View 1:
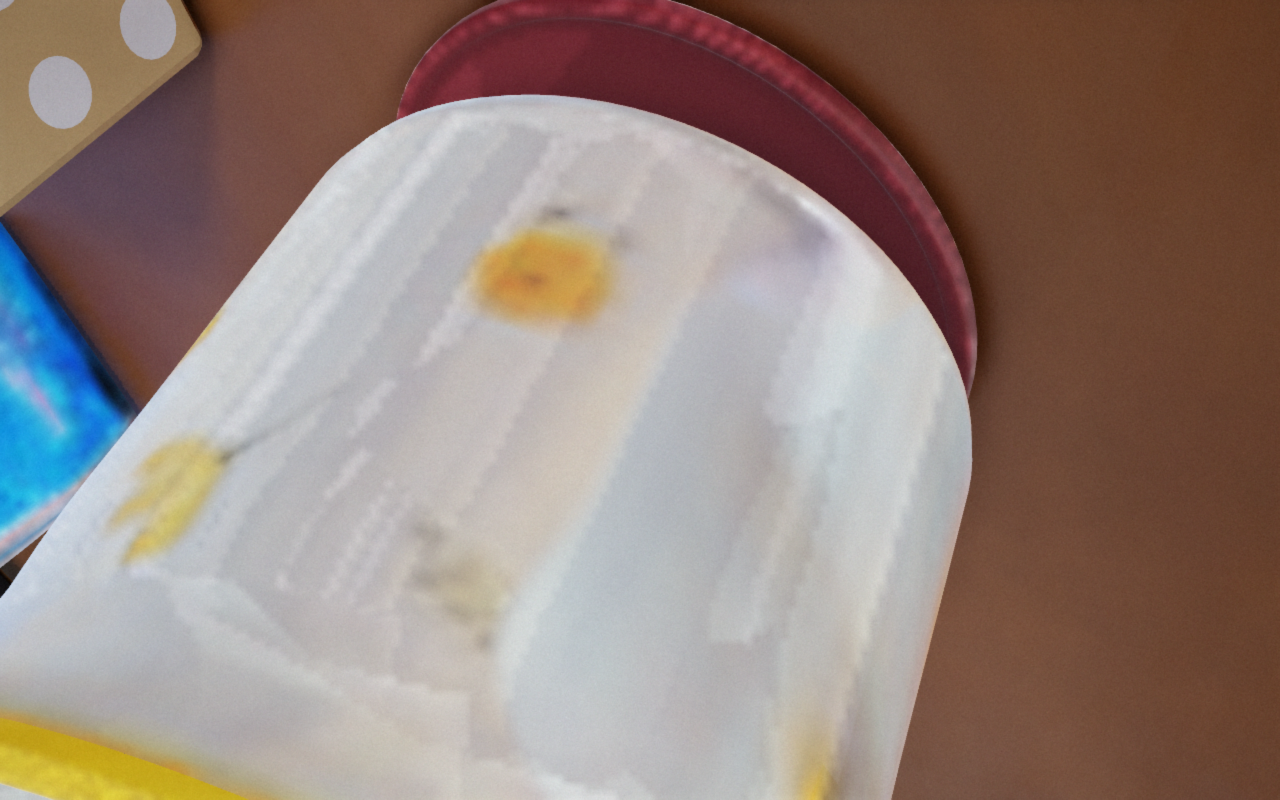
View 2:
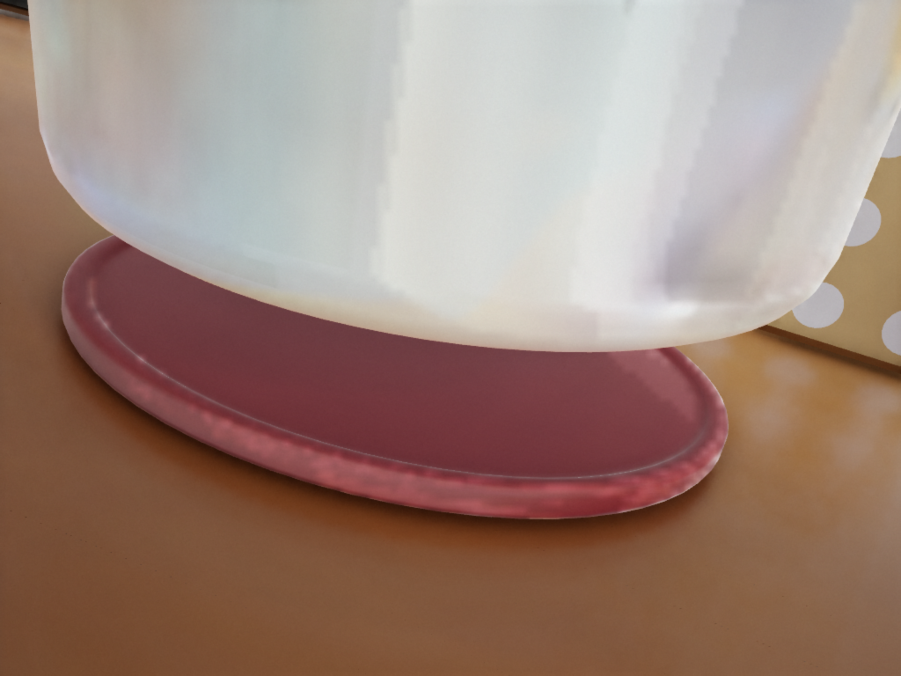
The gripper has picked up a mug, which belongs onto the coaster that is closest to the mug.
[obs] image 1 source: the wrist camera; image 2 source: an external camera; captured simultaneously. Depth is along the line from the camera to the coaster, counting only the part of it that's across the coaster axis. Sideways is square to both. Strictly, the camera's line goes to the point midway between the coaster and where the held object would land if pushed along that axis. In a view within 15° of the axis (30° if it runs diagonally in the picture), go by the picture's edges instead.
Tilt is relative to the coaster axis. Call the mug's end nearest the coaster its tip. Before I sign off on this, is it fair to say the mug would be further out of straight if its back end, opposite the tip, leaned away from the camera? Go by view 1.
No
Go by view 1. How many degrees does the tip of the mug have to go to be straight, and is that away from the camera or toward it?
3.5°, toward the camera
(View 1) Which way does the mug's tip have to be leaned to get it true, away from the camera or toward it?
Toward
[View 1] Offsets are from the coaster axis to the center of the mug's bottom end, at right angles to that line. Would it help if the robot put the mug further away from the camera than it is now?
Yes
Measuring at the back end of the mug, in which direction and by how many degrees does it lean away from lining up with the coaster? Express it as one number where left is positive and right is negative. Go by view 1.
-7.4°
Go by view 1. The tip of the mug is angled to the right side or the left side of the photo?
It is angled to the left side.
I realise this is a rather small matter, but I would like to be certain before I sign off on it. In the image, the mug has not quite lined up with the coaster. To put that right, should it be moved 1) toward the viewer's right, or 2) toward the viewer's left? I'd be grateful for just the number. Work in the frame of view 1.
2
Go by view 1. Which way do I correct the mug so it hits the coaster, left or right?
left
